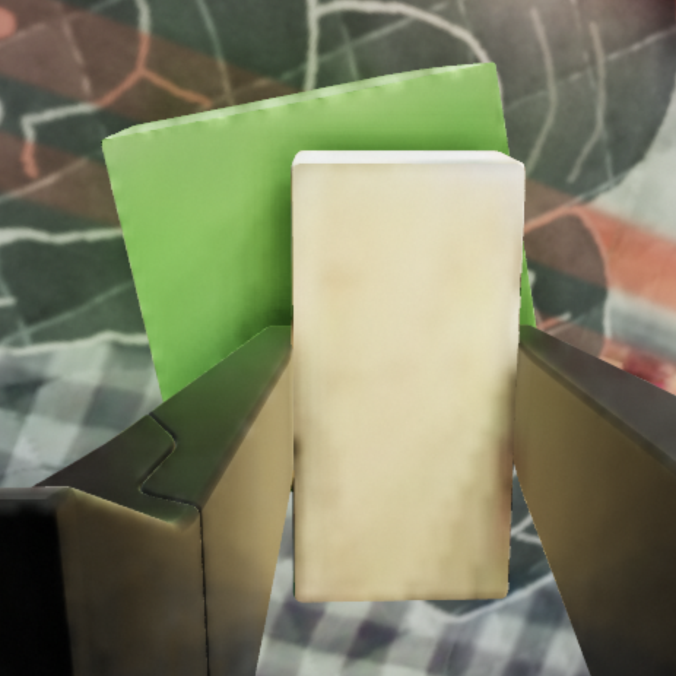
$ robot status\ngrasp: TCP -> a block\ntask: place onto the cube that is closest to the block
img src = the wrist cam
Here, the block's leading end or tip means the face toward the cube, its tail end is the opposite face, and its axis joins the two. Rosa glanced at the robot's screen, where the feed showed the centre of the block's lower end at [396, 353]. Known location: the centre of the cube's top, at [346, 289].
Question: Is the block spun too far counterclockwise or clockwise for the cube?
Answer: Clockwise
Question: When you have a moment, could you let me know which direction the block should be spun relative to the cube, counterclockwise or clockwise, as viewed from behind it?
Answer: Counterclockwise
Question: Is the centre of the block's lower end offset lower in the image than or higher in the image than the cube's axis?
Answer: lower
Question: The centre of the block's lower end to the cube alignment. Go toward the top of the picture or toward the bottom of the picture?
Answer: up
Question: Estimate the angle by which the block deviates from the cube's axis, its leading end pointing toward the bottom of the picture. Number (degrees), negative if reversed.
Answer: -2
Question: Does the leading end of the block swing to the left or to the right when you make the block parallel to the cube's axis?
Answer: left
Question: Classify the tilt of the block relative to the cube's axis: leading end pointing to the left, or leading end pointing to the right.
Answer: right
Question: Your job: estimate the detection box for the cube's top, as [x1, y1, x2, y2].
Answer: [97, 60, 552, 525]
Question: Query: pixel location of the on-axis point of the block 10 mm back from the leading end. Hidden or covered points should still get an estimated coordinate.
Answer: [402, 380]
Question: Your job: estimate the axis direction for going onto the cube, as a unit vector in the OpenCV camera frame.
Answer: [-0.23, -0.11, 0.97]
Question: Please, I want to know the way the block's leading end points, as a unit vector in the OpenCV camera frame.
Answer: [-0.03, -0.15, 0.99]
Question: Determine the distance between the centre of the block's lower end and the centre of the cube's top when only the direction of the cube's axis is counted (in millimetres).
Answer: 6 mm
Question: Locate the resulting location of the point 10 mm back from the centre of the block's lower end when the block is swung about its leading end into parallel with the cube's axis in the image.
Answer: [416, 377]
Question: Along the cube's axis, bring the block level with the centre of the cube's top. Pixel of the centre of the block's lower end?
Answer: [385, 340]
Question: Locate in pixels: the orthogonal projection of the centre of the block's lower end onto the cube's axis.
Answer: [354, 299]
